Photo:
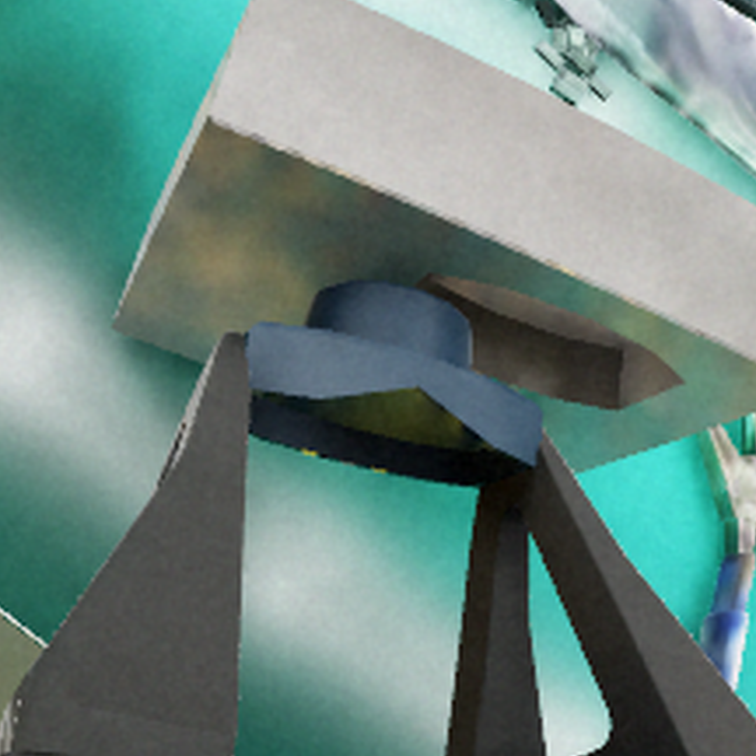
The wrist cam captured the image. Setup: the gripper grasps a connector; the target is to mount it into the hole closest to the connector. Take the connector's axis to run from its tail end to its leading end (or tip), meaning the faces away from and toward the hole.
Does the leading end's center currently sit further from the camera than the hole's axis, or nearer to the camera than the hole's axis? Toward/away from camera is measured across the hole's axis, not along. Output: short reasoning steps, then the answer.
Leading end at [392, 311], hole at [534, 349]
Gap along the axis ≈ 4.6 mm
Pushed straight in, it lands at [397, 288]
Its miss has a component of 34.5 px nearer to the camera
Scale that way ≈ 2.52 px/mm
Offset = 34.5 / 2.52 = 13.7 mm
Answer: nearer
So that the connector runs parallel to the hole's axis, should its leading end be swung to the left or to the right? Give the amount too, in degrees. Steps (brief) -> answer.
Leading end at [392, 311]
20 mm back along its center line: [375, 423]
If it were straight, that would be at [367, 420]
The difference has a component of 8.6 px to the right
At about 6.19 px/mm, that's 8.6 / 6.19 = 1.4 mm
Its tail end leans asin(1.4 / 20) = 4° that way, so its leading end points to the left
Answer: right, 4°
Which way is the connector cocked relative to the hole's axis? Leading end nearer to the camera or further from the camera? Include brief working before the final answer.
If it were straight, the connector would be seen about 64° from end-on
It's seen about 65° from end-on
Its tail end leans 65 - 64 = 1° further from the camera, so its leading end points nearer to the camera
Answer: nearer
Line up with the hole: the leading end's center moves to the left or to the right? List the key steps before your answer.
Leading end at [392, 311], hole at [534, 349]
Gap along the axis ≈ 4.6 mm
Pushed straight in, it lands at [397, 288]
Its miss has a component of 145.6 px to the left
Scale that way ≈ 5.65 px/mm
Offset = 145.6 / 5.65 = 25.8 mm
Answer: right
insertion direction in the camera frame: [0.23, -0.89, 0.39]
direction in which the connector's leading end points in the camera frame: [0.16, -0.91, 0.37]
